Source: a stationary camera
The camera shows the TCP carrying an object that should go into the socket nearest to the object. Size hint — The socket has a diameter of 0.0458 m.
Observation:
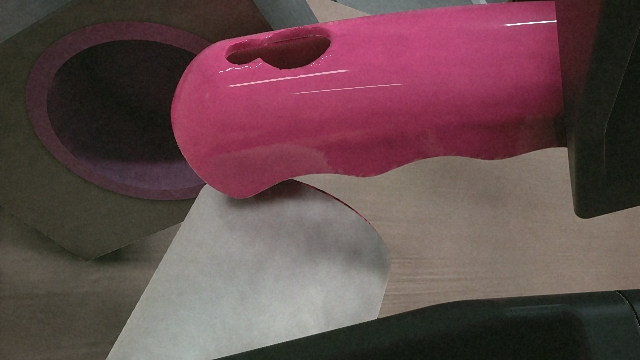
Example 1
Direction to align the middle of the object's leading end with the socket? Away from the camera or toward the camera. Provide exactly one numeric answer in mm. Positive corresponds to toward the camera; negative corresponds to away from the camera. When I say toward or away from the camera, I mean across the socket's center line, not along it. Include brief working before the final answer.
Leading end at [294, 234], socket at [152, 124]
Gap along the axis ≈ 28.4 mm
Pushed straight in, it lands at [290, 141]
Its miss has a component of 5.3 px away from the camera
Scale that way ≈ 3.08 px/mm
Offset = 5.3 / 3.08 = 1.7 mm
Answer: +1.7

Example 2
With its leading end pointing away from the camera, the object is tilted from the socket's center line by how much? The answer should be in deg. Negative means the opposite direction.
-11

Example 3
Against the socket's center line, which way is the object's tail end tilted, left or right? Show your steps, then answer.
Leading end at [294, 234]
20 mm back along its center line: [258, 319]
If it were straight, that would be at [297, 319]
The difference has a component of 36.8 px left
At about 5.24 px/mm, that's 36.8 / 5.24 = 7.0 mm
Its tail end leans asin(7.0 / 20) = 20° that way, so its leading end points right
Answer: Left

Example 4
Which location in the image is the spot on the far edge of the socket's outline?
[155, 189]

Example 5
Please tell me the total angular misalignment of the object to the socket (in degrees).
23°
